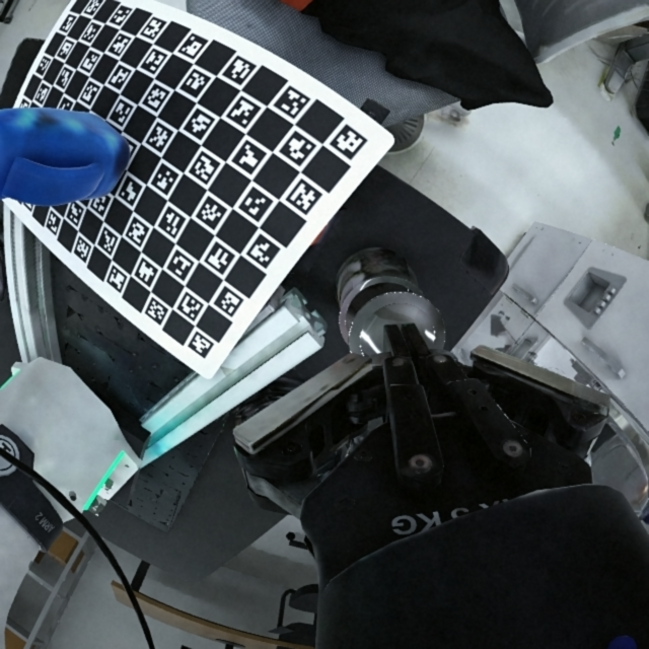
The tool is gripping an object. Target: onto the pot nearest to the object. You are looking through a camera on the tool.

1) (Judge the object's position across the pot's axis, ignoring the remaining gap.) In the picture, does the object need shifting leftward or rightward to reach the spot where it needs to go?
It needs shifting leftward.
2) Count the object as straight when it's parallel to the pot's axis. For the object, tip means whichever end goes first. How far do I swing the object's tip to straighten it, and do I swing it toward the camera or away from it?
4°, toward the camera
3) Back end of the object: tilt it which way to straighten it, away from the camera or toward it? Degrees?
Away from the camera, 4°
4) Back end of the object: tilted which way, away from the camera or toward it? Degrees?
Toward the camera, 4°
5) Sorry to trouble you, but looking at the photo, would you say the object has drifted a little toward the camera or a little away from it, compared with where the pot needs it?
away
